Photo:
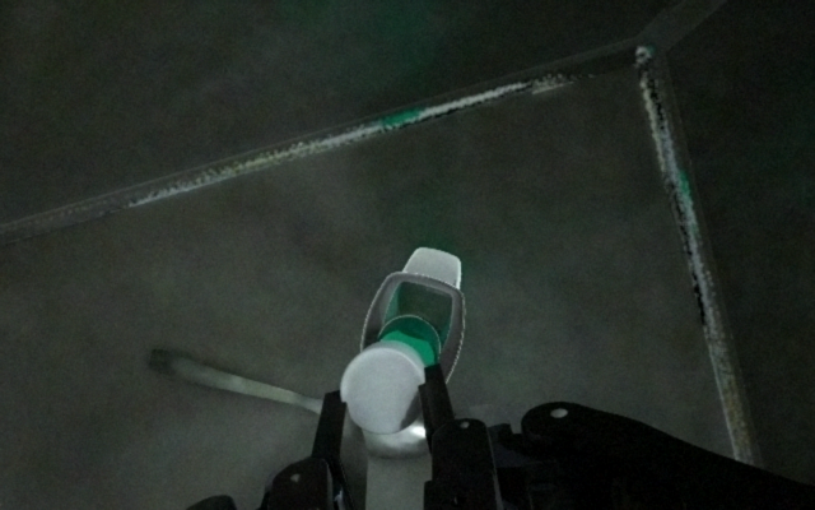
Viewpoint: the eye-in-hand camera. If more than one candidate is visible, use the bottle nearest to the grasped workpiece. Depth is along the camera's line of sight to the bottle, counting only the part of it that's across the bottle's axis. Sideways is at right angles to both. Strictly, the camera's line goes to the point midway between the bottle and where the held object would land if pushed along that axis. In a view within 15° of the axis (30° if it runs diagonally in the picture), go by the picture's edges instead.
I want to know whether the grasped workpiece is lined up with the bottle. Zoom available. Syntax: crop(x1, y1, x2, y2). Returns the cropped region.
crop(290, 290, 480, 480)
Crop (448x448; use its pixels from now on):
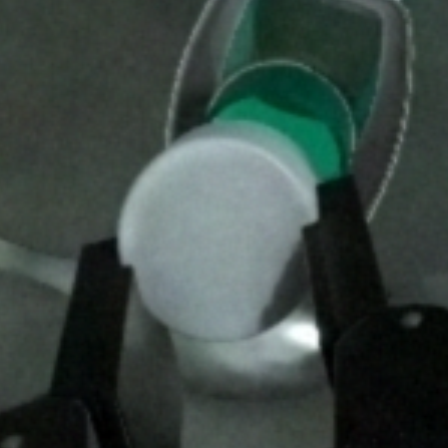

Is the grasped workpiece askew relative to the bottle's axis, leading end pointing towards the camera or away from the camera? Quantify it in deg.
7.4° away

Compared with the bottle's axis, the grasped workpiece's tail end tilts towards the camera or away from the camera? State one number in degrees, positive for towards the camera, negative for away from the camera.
7.4

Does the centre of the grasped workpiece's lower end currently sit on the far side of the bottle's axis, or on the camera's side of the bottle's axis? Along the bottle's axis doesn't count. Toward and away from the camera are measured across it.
Far side

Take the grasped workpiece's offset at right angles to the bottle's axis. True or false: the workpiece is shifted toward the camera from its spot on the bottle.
False

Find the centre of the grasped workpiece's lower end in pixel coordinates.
[234, 213]

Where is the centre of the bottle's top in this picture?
[268, 166]

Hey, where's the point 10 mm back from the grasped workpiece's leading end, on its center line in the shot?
[225, 227]

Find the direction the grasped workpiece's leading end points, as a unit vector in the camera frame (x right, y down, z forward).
[0.08, 0.04, 1.00]

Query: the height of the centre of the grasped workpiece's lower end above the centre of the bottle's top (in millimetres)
3.7

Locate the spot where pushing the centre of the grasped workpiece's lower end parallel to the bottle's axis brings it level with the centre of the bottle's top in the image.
[238, 204]

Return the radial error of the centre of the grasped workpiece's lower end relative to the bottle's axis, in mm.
6.3
